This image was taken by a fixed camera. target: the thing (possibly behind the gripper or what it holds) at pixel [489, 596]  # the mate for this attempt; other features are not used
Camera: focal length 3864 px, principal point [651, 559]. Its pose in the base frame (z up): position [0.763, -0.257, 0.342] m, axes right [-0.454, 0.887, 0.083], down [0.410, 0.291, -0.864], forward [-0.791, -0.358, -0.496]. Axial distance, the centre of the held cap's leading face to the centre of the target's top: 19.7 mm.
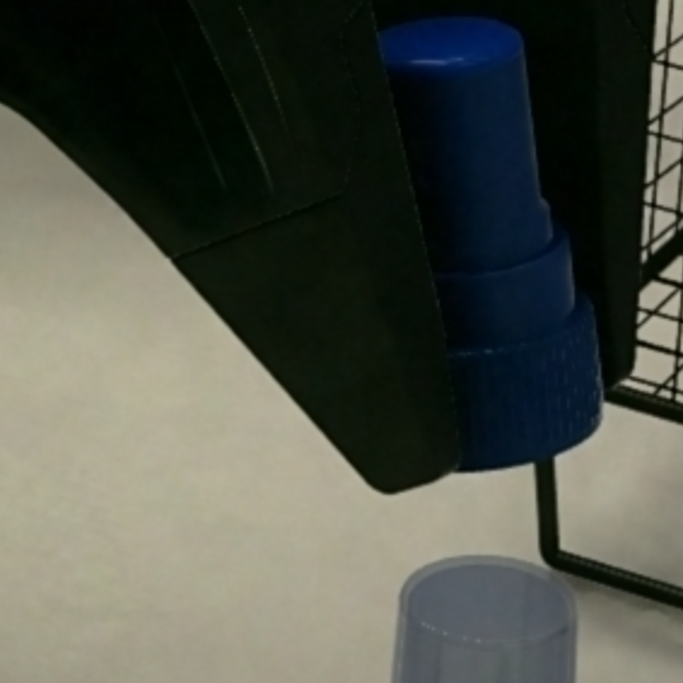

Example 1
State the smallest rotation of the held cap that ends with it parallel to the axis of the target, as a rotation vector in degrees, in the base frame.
[-11, 1, 0]

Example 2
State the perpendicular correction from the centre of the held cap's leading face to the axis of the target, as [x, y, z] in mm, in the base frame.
[2.2, 3.9, 0.0]

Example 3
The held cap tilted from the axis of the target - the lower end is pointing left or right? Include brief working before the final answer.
Lower end at [478, 427]
30 mm back along its center line: [453, 172]
If it were straight, that would be at [495, 182]
The difference has a component of 43.0 px left
At about 9.24 px/mm, that's 43.0 / 9.24 = 4.7 mm
Its back end leans asin(4.7 / 30) = 9° that way, so its lower end points right
=> Right

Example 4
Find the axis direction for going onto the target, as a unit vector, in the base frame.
[0.00, 0.00, -1.00]

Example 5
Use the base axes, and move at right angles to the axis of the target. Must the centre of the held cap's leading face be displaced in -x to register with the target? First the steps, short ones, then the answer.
Move right ≈ 2.5 mm, along [-0.46, 0.89, 0.00]
Move away from the camera ≈ -3.7 mm, along [-0.89, -0.46, 0.00]
x: 2.5 × -0.46 + -3.7 × -0.89 = 2.1 mm
=> No

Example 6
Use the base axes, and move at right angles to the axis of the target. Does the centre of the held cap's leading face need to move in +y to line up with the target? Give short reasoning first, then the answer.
Move right ≈ 2.5 mm, along [-0.46, 0.89, 0.00]
Move away from the camera ≈ -3.7 mm, along [-0.89, -0.46, 0.00]
y: 2.5 × 0.89 + -3.7 × -0.46 = 3.9 mm
=> Yes

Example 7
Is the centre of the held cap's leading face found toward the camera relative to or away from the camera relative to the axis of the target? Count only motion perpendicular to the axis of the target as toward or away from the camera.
Away

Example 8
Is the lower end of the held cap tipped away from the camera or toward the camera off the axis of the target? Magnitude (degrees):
Toward, 6°

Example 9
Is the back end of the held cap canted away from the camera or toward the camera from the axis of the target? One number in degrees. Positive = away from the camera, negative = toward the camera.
6
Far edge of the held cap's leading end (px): [484, 381]
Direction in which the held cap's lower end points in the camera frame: [0.07, 0.91, 0.41]
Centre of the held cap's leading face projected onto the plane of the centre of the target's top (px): [468, 578]
